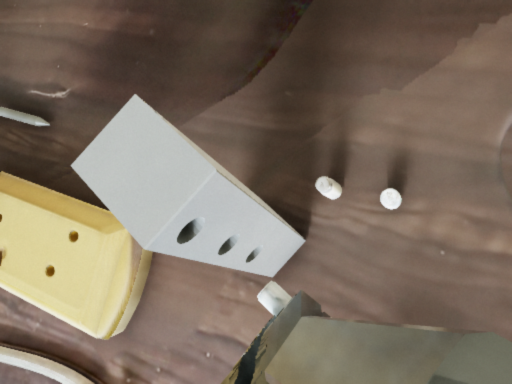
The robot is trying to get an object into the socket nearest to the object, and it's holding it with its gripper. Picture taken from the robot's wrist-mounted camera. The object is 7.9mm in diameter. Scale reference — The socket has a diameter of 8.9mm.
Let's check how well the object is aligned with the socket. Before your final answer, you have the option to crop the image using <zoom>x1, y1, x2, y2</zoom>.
<zoom>150, 190, 320, 360</zoom>
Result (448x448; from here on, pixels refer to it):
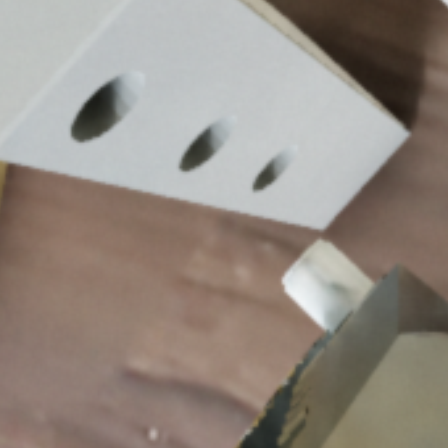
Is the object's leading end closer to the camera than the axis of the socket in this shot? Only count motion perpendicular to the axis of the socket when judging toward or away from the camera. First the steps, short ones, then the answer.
Leading end at (301, 260), socket at (208, 143)
Gap along the axis ≈ 19.7 mm
Pushed straight in, it lands at (177, 133)
Its miss has a component of 28.5 px closer to the camera
Scale that way ≈ 2.95 px/mm
Offset = 28.5 / 2.95 = 9.7 mm
Answer: yes
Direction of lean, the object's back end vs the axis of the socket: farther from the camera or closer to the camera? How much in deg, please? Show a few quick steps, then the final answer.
Leading end at (301, 260)
10 mm back along its center line: (373, 329)
If it were straight, that would be at (370, 330)
The difference has a component of 1.1 px farther from the camera
At about 1.25 px/mm, that's 1.1 / 1.25 = 0.9 mm
Its back end leans asin(0.9 / 10) = 5° that way, so its leading end points closer to the camera
Answer: 5° farther
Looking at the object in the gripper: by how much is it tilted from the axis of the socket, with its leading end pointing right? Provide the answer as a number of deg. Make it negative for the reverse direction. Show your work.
Leading end at (301, 260)
10 mm back along its center line: (373, 329)
If it were straight, that would be at (370, 330)
The difference has a component of 2.9 px right
At about 9.98 px/mm, that's 2.9 / 9.98 = 0.3 mm
Its back end leans asin(0.3 / 10) = 2° that way, so its leading end points left
Answer: -2
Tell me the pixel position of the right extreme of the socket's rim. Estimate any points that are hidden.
(235, 116)
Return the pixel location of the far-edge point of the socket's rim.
(216, 152)
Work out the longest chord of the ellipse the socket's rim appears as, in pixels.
77
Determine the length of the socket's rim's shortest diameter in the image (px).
25
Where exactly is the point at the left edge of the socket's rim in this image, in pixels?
(181, 170)
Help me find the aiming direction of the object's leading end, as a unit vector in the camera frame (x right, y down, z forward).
[-0.72, -0.64, 0.27]
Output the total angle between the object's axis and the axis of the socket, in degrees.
6
